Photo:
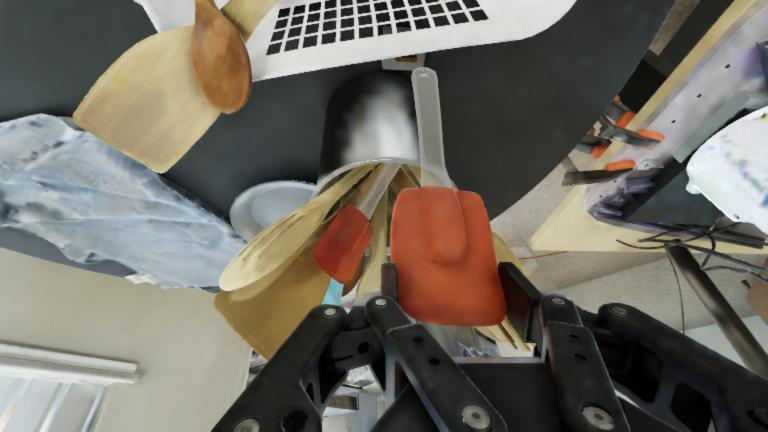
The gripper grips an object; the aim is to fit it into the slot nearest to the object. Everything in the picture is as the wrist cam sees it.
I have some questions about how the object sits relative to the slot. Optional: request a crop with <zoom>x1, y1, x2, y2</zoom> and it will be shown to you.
<zoom>380, 30, 480, 130</zoom>
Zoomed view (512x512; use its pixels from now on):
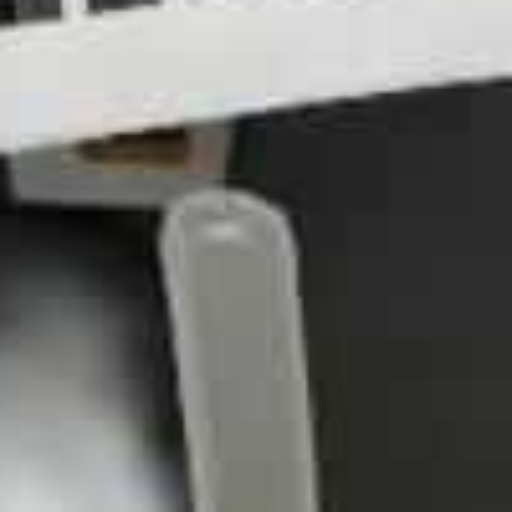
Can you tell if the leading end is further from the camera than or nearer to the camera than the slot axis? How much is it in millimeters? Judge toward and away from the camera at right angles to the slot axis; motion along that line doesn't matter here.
4.9 mm further
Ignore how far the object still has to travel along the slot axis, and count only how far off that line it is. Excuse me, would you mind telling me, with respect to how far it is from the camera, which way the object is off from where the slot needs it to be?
Too far from the camera
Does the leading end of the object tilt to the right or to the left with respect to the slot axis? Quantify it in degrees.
4° right
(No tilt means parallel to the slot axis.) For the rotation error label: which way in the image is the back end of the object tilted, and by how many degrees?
Left, 4°
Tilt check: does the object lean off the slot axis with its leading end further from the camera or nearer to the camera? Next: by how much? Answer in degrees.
3° further
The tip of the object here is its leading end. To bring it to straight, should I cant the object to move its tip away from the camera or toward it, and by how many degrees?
Tip toward the camera, 3°
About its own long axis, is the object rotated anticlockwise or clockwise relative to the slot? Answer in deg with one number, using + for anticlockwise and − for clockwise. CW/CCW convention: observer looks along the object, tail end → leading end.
+2
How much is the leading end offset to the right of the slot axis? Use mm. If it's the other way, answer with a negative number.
+13.0
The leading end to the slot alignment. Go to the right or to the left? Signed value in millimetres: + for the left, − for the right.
+13.0
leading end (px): (220, 200)
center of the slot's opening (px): (134, 145)
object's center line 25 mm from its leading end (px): (228, 265)
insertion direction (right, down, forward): [-0.07, -0.78, 0.62]
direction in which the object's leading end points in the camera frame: [0.02, -0.76, 0.64]
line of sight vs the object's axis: 25°
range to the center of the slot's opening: 35.7 cm
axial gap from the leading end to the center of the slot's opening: 21.9 mm
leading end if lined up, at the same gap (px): (147, 200)
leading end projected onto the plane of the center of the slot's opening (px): (204, 145)
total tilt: 5°
